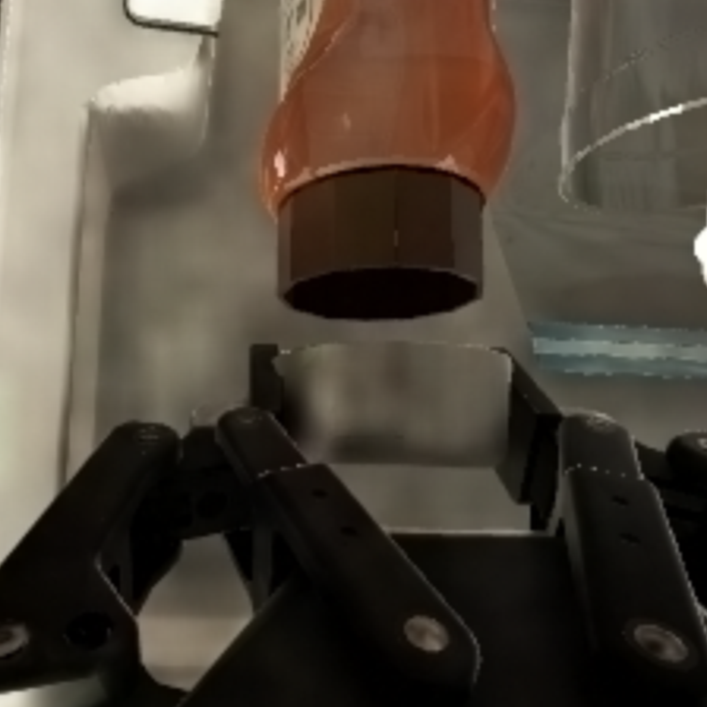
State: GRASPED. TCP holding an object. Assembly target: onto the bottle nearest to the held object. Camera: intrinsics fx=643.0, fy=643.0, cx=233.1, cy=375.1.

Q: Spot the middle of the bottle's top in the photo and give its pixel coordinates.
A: (377, 298)
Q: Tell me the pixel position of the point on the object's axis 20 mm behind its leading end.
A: (386, 447)
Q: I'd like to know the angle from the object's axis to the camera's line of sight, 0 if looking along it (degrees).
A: 81 degrees
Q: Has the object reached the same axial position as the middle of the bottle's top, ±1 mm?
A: No
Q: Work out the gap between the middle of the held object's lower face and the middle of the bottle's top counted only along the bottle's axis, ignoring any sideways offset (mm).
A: 15.1 mm
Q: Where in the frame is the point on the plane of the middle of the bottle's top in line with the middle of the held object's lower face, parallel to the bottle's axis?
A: (386, 300)
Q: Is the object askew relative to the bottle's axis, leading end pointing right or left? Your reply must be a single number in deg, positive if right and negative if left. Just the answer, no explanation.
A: 1
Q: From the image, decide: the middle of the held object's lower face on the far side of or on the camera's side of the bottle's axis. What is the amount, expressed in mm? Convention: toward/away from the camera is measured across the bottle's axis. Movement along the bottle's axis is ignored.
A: Unclear from this view: probably between 8.0 mm to the camera's side and 5.0 mm to the far side. A closer look or another angle would help.
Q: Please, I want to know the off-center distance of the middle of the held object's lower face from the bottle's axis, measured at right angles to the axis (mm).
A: 3.3 mm
